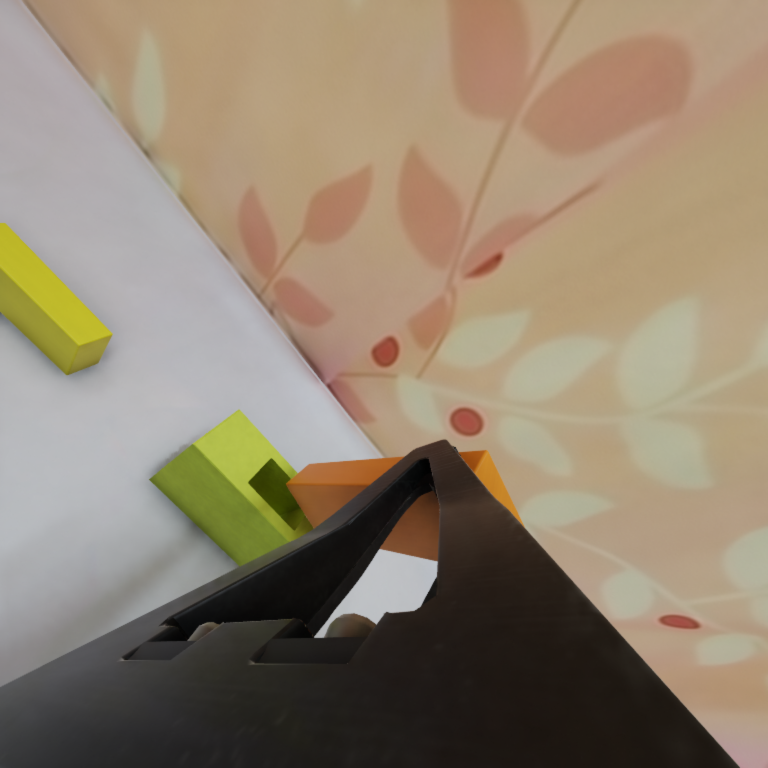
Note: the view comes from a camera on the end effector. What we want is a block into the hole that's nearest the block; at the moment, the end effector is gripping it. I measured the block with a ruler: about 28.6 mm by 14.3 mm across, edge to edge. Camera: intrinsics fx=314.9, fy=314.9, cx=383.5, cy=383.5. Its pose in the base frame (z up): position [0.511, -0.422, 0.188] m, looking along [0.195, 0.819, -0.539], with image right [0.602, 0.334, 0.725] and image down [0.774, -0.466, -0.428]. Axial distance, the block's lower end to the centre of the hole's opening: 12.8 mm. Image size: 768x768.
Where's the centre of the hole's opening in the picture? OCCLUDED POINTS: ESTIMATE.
(282, 493)
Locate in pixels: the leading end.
(313, 499)
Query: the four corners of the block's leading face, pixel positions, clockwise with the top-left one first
(284, 484), (309, 463), (339, 512), (318, 536)
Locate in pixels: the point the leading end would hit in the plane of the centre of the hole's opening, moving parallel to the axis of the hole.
(297, 505)
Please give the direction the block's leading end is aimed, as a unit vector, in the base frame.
[-0.11, 0.24, -0.97]
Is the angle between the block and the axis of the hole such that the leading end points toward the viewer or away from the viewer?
Away
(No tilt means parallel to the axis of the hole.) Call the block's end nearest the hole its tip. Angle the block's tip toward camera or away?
toward
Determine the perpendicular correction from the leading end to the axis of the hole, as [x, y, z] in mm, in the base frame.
[-9.3, -1.2, 0.0]
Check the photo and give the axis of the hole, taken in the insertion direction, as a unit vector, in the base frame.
[0.00, 0.00, -1.00]
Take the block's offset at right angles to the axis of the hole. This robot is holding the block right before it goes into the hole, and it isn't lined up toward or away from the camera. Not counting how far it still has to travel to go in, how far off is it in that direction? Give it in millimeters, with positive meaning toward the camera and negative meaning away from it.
-5.5 mm
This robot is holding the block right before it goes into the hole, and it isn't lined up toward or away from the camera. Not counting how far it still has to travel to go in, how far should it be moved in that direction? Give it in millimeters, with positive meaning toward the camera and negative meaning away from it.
+5.5 mm
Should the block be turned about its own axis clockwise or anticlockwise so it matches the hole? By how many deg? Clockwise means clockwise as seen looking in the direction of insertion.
Anticlockwise, 7 degrees
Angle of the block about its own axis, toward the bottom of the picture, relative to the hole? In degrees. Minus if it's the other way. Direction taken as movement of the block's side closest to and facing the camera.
-7
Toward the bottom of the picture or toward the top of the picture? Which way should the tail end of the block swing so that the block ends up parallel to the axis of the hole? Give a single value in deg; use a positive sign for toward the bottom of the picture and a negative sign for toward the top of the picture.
-12
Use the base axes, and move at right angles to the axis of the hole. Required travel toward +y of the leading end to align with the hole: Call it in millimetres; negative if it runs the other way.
-1.2
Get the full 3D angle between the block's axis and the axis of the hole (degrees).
15 degrees
